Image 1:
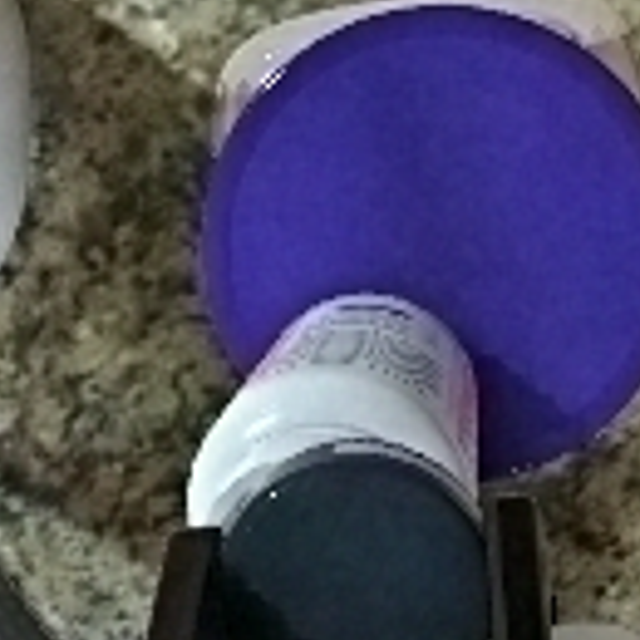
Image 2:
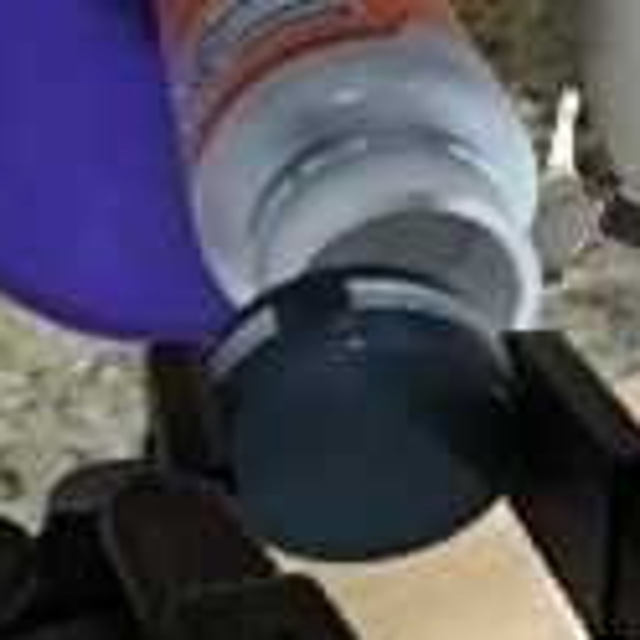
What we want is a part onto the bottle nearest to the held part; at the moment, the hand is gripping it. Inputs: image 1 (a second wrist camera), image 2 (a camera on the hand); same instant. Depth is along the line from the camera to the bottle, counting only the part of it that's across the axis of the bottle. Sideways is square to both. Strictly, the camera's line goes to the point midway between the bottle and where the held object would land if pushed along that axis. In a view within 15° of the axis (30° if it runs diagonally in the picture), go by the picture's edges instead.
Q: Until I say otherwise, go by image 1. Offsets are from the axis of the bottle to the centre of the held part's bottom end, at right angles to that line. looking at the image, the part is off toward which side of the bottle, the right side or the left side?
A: the right side
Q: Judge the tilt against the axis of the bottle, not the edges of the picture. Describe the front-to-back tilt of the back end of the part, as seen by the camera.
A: Leaning toward the camera
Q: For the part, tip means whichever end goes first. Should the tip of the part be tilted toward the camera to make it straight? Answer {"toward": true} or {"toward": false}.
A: {"toward": true}
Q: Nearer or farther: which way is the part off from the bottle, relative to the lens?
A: Nearer
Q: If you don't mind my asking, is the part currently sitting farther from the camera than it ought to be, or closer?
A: closer
